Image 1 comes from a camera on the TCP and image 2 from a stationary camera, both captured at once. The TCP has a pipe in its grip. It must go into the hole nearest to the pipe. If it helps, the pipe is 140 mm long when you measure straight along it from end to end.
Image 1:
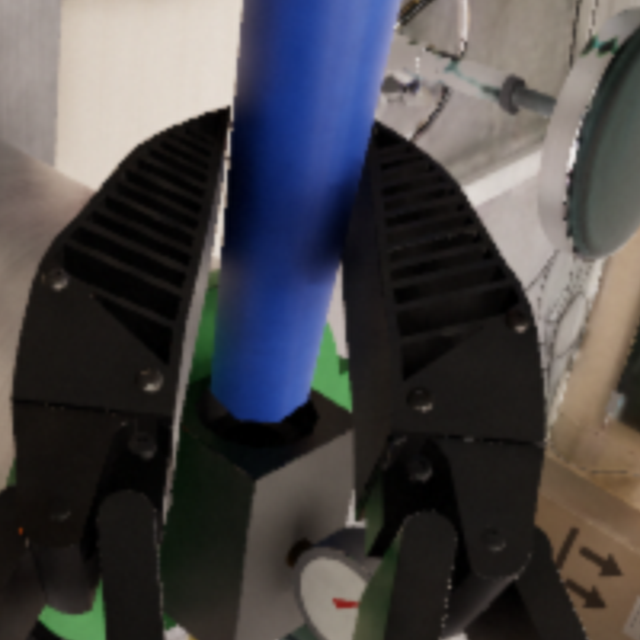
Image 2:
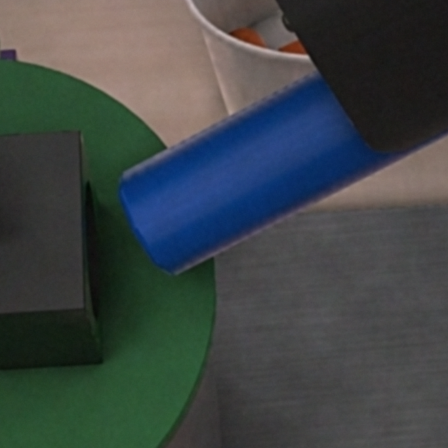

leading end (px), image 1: (259, 382)
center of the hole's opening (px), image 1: (257, 411)
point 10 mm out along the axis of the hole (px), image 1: (261, 376)
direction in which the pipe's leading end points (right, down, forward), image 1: [-0.11, 0.56, 0.82]
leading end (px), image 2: (143, 226)
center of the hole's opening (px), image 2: (91, 250)
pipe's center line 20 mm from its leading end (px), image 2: (228, 182)
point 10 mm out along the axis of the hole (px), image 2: (139, 247)
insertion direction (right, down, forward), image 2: [-1.00, 0.07, 0.04]
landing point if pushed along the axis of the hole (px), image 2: (89, 230)
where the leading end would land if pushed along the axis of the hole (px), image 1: (254, 421)
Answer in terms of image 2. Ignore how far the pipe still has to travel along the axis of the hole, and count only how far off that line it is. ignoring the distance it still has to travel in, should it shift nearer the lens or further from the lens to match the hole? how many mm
further from the lens, 1.3 mm
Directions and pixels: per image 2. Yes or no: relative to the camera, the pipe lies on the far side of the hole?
No
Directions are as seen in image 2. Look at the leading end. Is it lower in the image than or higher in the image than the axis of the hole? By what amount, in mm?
4.3 mm higher
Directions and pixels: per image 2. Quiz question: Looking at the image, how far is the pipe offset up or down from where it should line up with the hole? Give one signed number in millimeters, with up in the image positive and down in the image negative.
+4.3 mm
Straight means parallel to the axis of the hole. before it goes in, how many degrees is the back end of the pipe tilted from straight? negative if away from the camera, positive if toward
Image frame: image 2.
+10°
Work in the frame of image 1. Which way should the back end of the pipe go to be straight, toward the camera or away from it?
Away from the camera, by 25°.
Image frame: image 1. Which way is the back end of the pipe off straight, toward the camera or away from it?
Toward the camera, by 25°.
